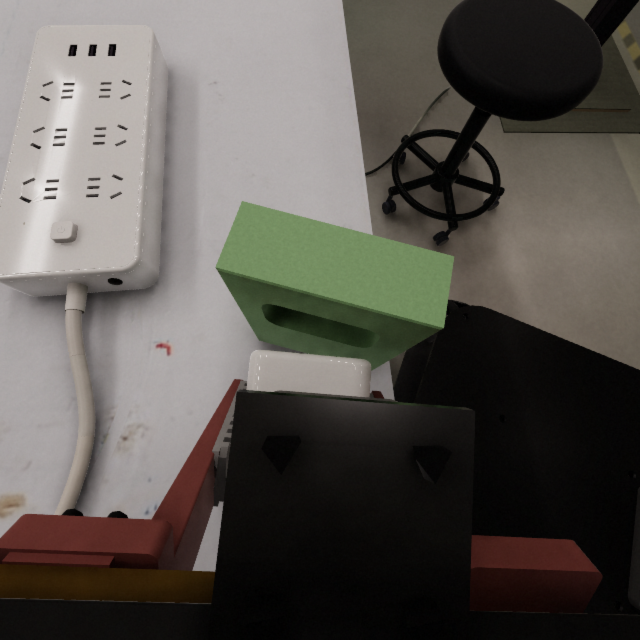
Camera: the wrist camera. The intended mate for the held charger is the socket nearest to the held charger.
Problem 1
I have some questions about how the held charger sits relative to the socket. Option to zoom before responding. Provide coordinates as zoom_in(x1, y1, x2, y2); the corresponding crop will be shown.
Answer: zoom_in(180, 190, 440, 450)
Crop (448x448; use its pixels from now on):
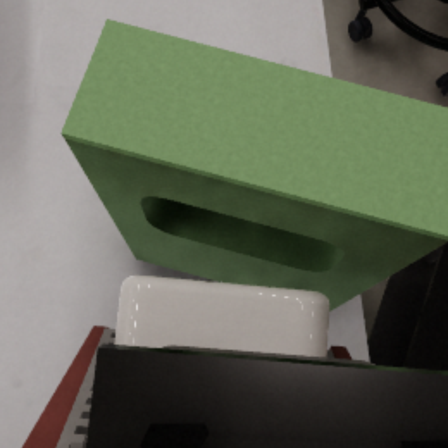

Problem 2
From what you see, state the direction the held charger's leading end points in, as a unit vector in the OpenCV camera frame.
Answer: [0.09, -0.99, 0.11]

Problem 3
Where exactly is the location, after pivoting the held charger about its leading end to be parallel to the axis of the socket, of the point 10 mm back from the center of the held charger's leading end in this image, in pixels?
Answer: (216, 324)

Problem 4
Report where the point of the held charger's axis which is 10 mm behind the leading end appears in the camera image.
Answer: (223, 325)

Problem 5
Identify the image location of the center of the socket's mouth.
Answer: (239, 237)

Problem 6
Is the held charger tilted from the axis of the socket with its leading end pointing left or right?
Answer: Left

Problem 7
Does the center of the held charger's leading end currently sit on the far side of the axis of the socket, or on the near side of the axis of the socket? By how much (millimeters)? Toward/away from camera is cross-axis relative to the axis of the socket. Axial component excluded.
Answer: Near side, 6 mm

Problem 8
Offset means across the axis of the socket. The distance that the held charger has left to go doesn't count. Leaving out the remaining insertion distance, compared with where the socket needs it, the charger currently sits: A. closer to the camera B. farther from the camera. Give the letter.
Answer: A

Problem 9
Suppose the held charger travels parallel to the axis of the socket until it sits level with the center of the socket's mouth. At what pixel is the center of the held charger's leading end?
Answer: (241, 231)

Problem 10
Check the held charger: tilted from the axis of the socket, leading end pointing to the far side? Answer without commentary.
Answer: No

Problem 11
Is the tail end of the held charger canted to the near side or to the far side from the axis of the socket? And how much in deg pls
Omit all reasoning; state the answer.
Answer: Far side, 11 degrees

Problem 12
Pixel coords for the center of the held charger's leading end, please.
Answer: (227, 283)

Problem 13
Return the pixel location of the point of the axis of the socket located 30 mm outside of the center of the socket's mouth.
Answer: (208, 353)

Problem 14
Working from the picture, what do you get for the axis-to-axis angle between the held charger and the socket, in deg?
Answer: 15 degrees
